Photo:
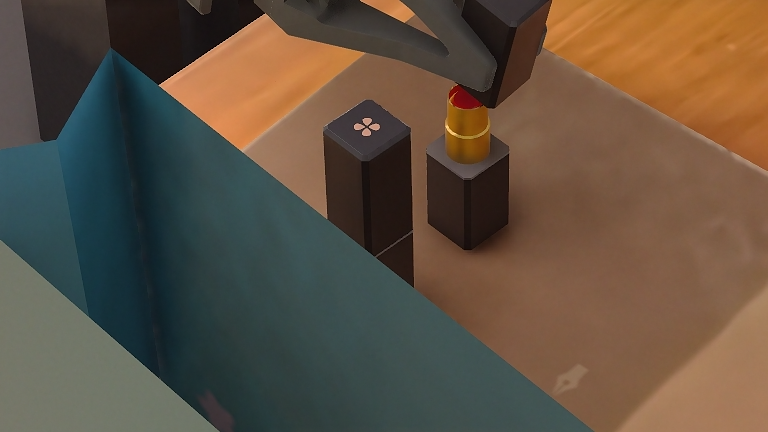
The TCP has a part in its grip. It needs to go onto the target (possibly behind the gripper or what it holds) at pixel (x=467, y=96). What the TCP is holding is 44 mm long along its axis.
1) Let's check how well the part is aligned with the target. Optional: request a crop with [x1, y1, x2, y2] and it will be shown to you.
[400, 0, 580, 180]
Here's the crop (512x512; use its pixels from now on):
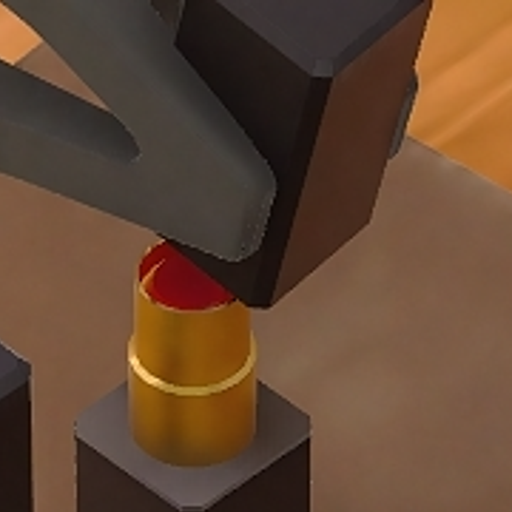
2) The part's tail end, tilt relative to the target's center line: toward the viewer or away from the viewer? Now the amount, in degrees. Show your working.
If it were straight, the part would be seen about 47° from end-on
It's seen about 38° from end-on
Its tail end leans 47 - 38 = 9° toward the viewer, so its leading end points away from the viewer
So: 9 degrees toward
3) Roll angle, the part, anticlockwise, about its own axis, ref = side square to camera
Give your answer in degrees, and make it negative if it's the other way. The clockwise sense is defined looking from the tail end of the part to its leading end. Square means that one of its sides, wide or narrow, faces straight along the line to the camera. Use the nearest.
-29
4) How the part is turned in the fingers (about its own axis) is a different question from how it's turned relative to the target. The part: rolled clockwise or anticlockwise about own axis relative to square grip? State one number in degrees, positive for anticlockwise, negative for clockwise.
+5
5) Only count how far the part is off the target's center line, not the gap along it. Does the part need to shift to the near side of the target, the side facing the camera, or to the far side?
near
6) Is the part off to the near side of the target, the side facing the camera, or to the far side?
far
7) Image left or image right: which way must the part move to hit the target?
Image left
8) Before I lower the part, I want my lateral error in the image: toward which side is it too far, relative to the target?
The right.
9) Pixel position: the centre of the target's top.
[192, 273]
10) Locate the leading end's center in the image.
[250, 210]
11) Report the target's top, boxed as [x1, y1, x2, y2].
[133, 232, 251, 314]
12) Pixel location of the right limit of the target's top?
[251, 273]
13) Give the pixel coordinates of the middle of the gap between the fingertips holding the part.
[331, 174]
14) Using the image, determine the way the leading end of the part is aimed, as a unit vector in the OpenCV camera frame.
[-0.13, 0.55, 0.82]
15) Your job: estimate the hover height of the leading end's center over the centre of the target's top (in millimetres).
8.5
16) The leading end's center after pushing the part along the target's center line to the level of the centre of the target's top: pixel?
[250, 265]
